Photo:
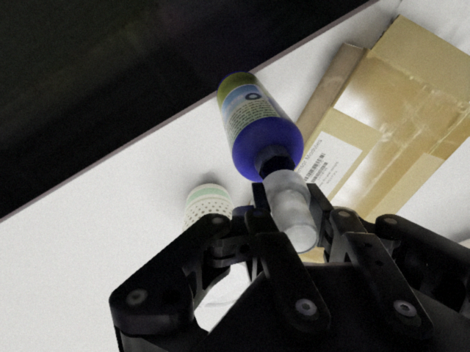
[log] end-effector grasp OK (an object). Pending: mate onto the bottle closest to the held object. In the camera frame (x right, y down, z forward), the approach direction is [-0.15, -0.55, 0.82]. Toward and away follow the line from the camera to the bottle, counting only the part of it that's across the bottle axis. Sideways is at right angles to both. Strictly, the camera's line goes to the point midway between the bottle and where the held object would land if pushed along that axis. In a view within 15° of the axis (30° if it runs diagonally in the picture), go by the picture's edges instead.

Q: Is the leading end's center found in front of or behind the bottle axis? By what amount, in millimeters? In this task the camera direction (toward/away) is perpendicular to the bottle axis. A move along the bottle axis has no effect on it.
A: behind, 9.5 mm
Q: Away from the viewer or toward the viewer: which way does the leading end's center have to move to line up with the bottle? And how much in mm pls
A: toward, 9.5 mm
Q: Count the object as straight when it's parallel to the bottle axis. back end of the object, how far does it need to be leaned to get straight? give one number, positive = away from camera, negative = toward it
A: +9°
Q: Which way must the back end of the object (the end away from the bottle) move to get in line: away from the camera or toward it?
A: Away from the camera
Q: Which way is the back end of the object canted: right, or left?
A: It's canted left.
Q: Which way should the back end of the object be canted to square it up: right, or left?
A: It should be canted right.
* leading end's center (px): (282, 190)
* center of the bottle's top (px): (277, 169)
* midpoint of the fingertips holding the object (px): (281, 196)
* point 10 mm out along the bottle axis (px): (281, 178)
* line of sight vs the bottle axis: 37°
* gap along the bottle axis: 8.7 mm
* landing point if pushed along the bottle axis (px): (278, 182)
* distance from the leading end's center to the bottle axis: 9.9 mm
